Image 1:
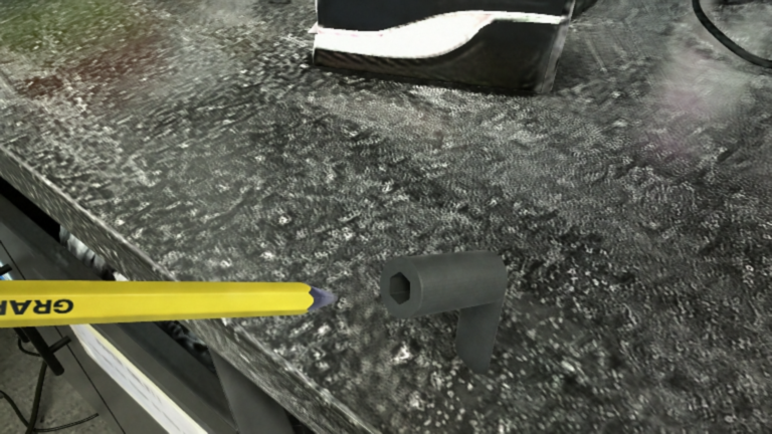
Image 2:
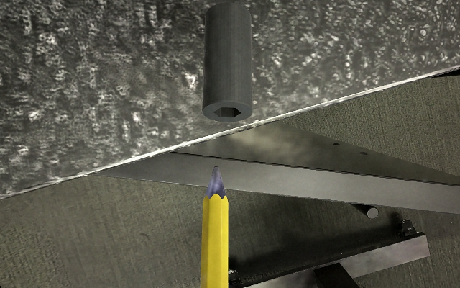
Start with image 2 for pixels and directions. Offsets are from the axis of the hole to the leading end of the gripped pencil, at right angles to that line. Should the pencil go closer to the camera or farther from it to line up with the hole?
Closer
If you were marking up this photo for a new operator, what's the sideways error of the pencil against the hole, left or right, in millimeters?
Left, 3.4 mm
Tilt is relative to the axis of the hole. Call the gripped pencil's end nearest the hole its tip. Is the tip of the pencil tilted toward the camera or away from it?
away
